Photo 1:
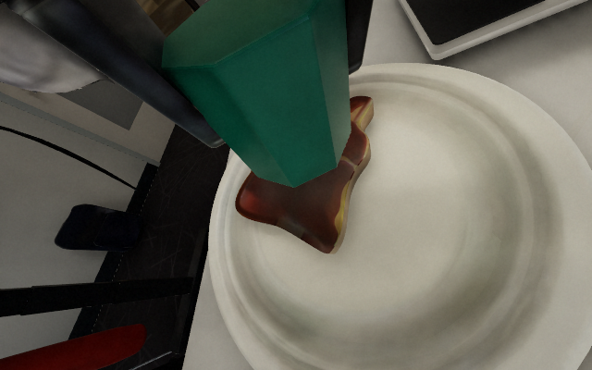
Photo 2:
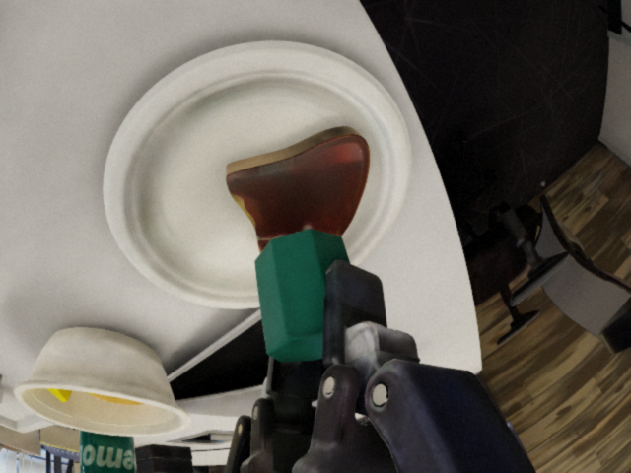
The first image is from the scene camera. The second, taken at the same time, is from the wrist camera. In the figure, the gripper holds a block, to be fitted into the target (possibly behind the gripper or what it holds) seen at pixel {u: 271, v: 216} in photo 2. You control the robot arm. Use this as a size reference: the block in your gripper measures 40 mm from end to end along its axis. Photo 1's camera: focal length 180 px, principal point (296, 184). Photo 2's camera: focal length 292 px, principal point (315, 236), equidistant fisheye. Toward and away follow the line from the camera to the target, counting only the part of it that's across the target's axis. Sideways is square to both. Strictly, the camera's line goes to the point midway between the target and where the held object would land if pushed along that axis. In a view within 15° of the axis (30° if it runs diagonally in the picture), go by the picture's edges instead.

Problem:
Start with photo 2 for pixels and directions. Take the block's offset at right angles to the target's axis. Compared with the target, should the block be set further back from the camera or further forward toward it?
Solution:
Further forward
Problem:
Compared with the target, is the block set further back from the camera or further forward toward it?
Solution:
Further back
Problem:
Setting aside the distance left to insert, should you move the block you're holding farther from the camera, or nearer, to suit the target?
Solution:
Nearer
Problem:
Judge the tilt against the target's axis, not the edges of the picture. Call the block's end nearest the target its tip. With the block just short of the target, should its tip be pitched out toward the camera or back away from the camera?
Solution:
Back away from the camera
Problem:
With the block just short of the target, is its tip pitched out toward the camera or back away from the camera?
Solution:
Out toward the camera
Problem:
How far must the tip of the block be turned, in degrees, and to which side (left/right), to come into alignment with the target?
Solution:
6 degrees, left
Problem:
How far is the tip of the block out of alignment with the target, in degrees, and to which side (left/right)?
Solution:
6 degrees, right
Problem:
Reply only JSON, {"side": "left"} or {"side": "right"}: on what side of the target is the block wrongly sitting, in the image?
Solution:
{"side": "right"}
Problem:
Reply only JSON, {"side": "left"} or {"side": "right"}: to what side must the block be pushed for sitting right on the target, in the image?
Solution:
{"side": "left"}
